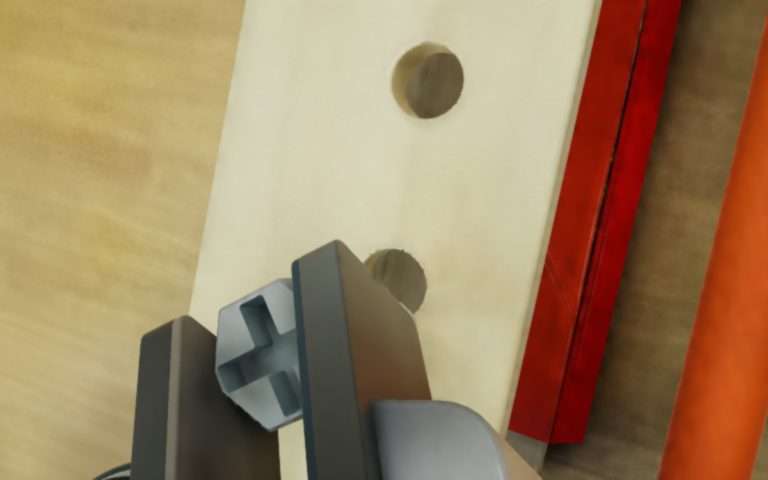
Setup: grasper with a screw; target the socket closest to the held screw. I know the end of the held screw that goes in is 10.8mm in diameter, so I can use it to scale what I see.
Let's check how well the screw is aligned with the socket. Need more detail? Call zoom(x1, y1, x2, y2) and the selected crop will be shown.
zoom(300, 150, 570, 420)
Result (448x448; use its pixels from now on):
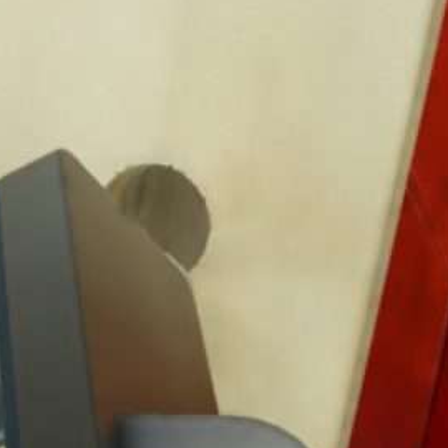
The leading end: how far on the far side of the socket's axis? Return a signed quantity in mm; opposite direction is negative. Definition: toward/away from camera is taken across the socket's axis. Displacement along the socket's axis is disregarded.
-1.8
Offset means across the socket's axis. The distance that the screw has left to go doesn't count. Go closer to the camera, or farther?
Farther.
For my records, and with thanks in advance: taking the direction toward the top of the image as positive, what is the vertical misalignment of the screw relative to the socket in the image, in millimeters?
-7.9 mm
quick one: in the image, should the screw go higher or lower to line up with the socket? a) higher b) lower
a
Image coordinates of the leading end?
(164, 292)
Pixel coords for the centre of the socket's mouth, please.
(150, 224)
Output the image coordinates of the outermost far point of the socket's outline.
(95, 242)
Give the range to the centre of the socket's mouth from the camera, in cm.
16.3 cm
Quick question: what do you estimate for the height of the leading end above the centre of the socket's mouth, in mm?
7.7 mm
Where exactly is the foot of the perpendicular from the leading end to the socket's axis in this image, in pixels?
(128, 229)
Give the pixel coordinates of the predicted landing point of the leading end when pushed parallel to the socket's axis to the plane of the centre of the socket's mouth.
(184, 284)
